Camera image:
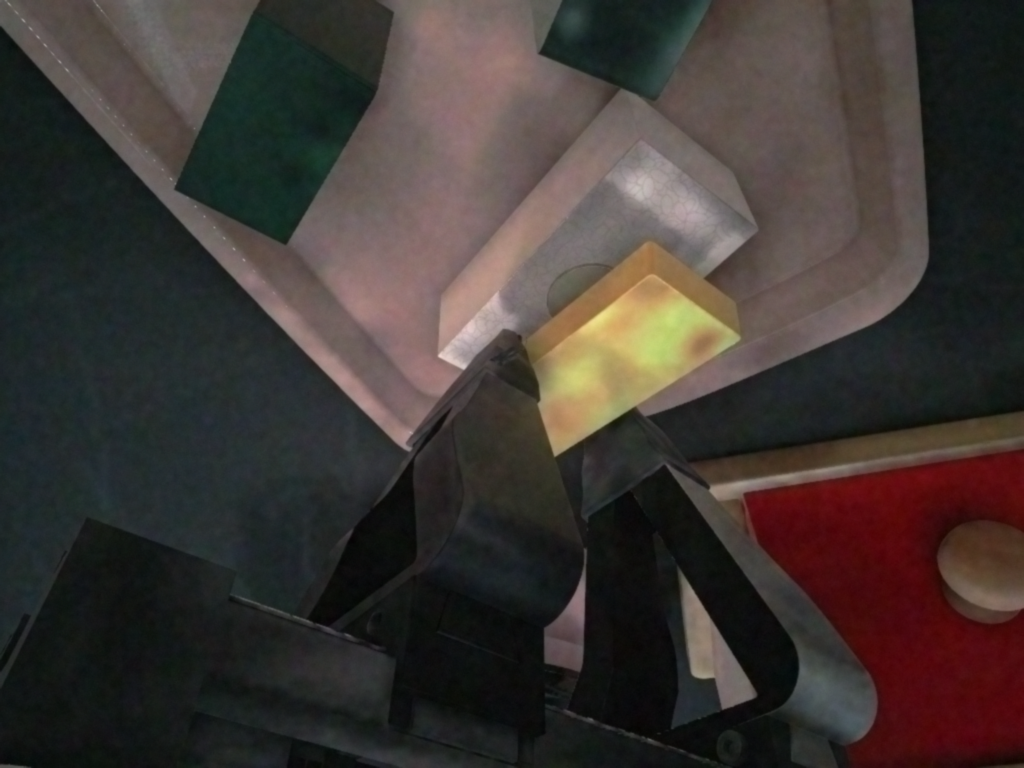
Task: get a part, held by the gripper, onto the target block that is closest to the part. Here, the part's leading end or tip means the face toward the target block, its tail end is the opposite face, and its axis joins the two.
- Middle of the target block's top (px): (589, 301)
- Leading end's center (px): (566, 367)
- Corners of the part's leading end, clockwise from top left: (428, 418), (650, 238), (738, 303), (506, 458)
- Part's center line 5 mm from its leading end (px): (565, 384)
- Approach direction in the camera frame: [-0.03, -0.71, 0.70]
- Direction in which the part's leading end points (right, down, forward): [0.09, -0.76, 0.64]
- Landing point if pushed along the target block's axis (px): (562, 334)
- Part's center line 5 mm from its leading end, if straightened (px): (568, 383)
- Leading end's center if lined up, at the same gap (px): (594, 334)

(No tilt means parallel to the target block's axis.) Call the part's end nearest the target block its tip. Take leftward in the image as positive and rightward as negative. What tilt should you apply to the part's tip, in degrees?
7°

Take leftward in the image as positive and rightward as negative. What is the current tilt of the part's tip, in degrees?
-7°

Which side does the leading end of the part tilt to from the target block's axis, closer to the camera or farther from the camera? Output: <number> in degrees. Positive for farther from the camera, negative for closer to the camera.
-4

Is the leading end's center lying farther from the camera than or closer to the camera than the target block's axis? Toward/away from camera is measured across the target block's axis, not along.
Farther

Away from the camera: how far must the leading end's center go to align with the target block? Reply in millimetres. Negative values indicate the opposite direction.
-9
